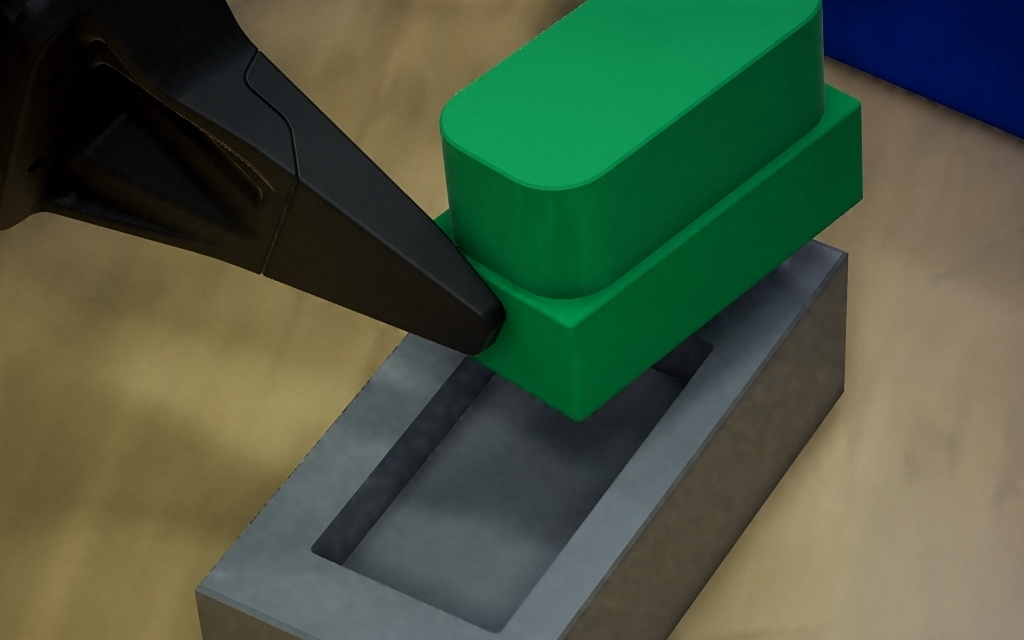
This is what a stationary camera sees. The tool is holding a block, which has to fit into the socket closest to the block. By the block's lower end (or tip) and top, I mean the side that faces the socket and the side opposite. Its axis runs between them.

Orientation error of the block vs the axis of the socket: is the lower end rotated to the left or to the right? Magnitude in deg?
right, 1.9°
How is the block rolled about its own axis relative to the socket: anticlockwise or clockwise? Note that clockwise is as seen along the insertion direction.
clockwise
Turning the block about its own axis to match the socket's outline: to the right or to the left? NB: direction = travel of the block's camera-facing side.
right
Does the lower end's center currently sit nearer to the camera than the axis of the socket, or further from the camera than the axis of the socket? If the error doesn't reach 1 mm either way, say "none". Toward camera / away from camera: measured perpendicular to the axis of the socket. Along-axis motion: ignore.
further
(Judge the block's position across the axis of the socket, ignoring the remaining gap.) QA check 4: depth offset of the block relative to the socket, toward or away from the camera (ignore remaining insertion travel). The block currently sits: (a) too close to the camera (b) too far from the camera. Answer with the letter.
b
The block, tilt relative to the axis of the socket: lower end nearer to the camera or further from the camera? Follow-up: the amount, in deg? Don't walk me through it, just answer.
nearer, 3.8°
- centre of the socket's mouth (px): [516, 445]
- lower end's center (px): [647, 262]
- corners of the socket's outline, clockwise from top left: [533, 272], [716, 345], [497, 635], [307, 551]
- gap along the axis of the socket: 15 mm
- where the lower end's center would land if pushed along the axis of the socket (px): [649, 332]
